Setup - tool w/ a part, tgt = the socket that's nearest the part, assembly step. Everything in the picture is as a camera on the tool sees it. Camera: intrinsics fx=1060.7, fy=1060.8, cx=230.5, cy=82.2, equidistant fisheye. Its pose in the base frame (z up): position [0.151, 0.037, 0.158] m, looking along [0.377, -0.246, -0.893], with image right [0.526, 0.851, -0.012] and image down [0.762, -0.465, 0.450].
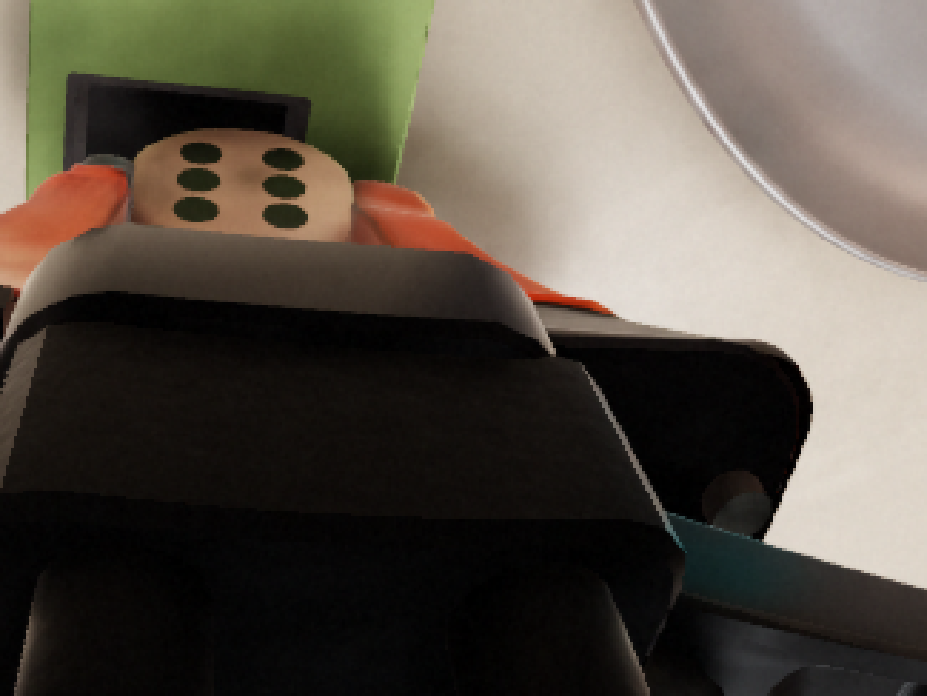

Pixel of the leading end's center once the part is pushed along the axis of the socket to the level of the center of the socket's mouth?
[234, 214]
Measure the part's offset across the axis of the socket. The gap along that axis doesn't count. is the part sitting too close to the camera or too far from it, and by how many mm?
too far from the camera, 3 mm
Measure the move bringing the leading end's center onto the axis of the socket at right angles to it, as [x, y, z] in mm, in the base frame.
[-7.1, -4.8, 0.0]
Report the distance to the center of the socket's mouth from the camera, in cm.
14.7 cm
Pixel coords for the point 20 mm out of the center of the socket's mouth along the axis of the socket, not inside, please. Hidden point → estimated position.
[169, 280]
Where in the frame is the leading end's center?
[234, 215]
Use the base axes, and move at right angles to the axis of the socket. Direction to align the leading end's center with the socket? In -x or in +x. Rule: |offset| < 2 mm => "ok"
-x
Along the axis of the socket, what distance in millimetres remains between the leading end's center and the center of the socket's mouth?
0 mm
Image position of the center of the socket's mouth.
[178, 192]
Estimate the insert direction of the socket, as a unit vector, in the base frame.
[0.00, 0.00, -1.00]
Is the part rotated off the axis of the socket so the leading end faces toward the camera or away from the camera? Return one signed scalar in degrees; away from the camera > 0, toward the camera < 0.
-1
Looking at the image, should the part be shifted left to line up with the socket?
Yes
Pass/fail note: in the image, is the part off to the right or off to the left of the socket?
Off to the right
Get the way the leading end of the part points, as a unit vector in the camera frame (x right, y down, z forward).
[0.02, -0.46, 0.89]
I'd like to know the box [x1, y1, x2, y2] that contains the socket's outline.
[68, 81, 301, 290]
